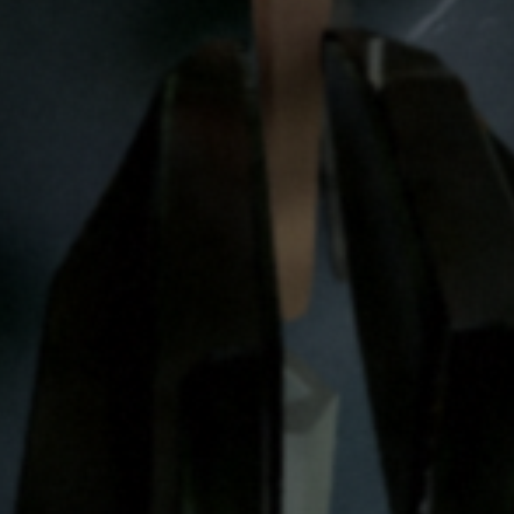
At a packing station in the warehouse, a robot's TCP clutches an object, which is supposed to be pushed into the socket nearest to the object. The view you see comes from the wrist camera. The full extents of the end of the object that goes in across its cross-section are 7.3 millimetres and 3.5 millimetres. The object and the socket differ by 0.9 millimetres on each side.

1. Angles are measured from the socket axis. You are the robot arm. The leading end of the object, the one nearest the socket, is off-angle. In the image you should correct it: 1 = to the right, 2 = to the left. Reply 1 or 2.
2
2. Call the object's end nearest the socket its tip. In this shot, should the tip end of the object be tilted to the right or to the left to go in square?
It should be tilted to the left.
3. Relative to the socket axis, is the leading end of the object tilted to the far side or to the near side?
far side
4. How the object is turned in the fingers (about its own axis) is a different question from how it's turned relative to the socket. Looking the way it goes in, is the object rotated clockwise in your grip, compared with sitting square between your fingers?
No
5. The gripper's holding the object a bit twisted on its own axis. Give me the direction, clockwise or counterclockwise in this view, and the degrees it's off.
Counterclockwise, 29°
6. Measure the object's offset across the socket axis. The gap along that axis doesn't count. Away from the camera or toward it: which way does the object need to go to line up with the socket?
toward
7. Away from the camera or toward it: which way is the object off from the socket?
away
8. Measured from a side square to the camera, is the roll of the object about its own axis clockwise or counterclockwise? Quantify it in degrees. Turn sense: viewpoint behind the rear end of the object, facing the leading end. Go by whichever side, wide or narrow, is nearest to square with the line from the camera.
counterclockwise, 34°
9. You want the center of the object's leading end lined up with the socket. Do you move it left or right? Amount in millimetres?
left, 3 mm
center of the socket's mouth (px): (267, 391)
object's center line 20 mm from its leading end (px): (291, 193)
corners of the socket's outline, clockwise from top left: (228, 390), (284, 370), (306, 392), (249, 414)
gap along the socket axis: 11 mm
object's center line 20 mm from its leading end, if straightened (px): (300, 176)
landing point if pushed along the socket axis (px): (286, 379)
